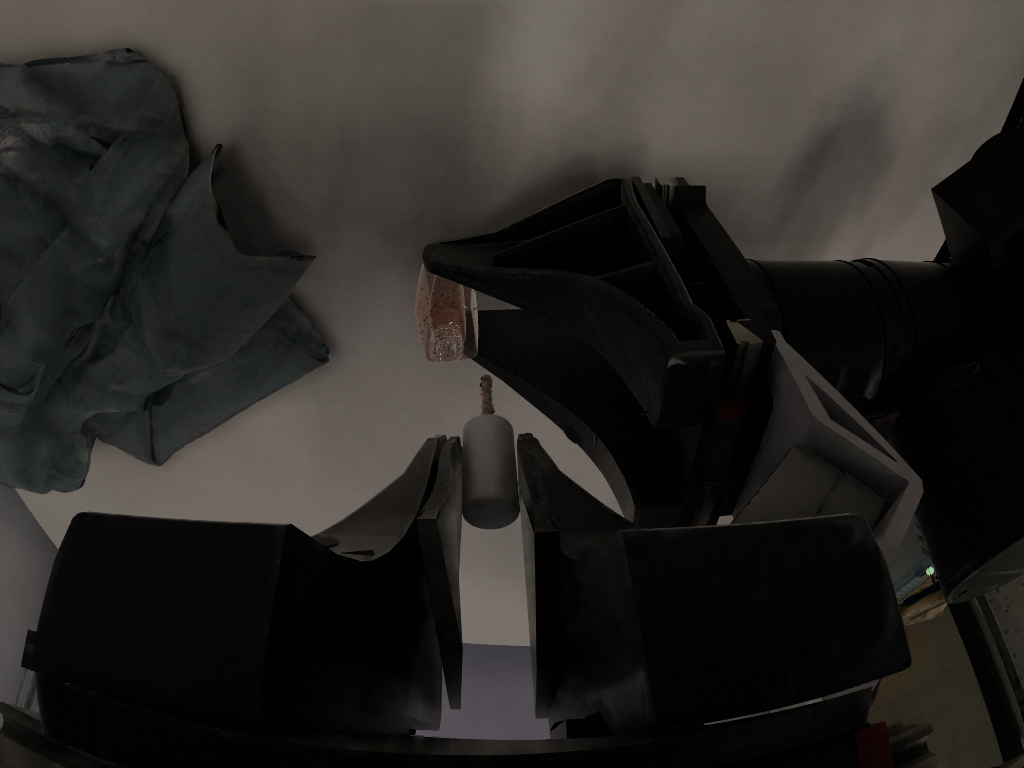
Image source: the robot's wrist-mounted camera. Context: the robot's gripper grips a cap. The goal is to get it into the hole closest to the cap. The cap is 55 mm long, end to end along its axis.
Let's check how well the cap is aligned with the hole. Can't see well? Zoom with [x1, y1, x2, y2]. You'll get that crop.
[420, 300, 590, 470]
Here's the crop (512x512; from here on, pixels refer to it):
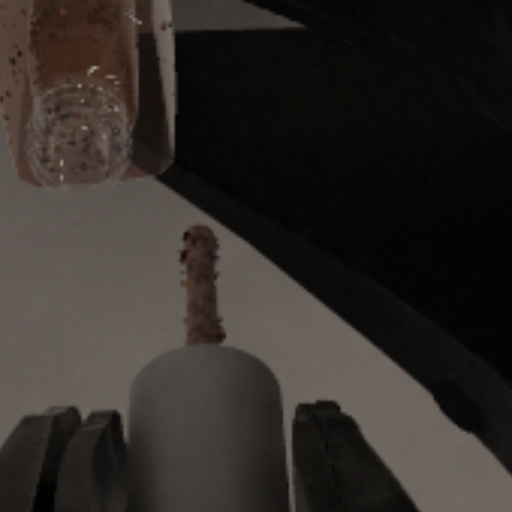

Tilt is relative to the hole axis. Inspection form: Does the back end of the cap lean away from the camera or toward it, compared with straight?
The back end leans 1.6° toward the camera.

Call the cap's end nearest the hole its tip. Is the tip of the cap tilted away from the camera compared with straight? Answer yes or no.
yes

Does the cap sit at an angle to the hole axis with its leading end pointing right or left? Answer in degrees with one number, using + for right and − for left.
-0.8

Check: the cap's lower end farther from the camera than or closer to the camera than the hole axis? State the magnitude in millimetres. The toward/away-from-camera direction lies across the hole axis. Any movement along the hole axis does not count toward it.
3 mm farther

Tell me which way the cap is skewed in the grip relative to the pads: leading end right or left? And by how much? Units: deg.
1.4° left
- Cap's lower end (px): (198, 235)
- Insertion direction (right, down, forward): [-0.04, -0.67, 0.75]
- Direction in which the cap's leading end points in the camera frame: [-0.06, -0.64, 0.76]
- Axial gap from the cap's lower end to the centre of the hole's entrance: 8 mm
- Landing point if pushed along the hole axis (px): (198, 188)
